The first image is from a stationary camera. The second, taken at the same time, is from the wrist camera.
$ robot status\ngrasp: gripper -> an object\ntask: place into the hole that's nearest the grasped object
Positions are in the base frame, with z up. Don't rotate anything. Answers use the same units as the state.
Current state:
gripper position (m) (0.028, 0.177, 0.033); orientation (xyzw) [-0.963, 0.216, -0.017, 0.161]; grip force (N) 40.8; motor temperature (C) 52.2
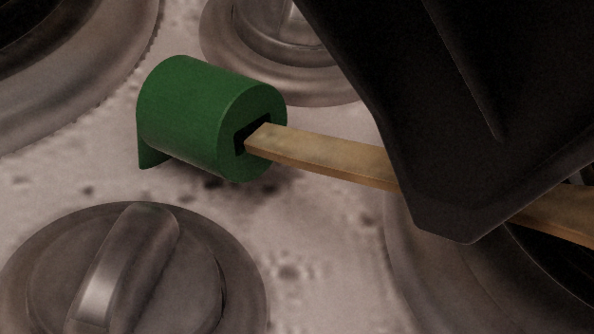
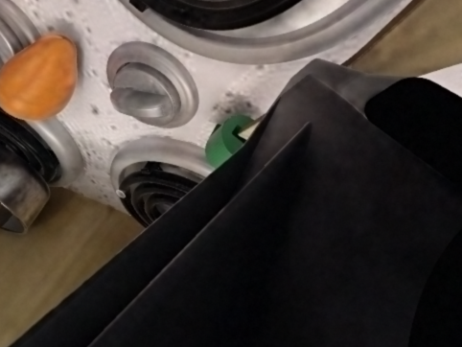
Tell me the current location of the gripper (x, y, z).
(0.028, 0.177, 0.033)
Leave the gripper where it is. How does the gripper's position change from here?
(0.000, 0.000, 0.000)
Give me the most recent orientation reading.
[-0.963, 0.216, -0.017, 0.161]
